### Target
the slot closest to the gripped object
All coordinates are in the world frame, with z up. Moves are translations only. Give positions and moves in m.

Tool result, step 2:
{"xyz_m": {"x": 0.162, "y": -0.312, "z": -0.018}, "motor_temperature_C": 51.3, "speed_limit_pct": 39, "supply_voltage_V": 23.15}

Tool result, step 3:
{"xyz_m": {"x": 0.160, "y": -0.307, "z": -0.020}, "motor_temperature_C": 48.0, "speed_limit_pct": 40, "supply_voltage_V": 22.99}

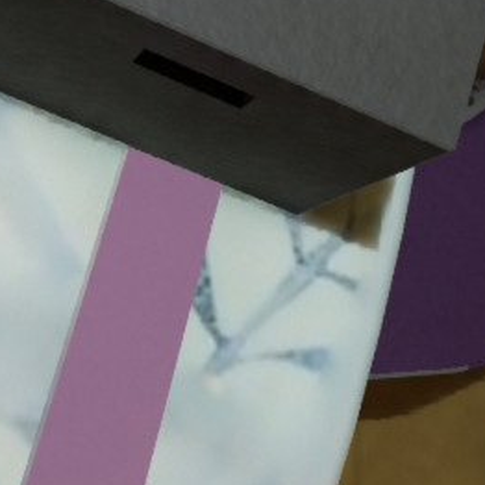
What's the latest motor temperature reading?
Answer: 48.0 C
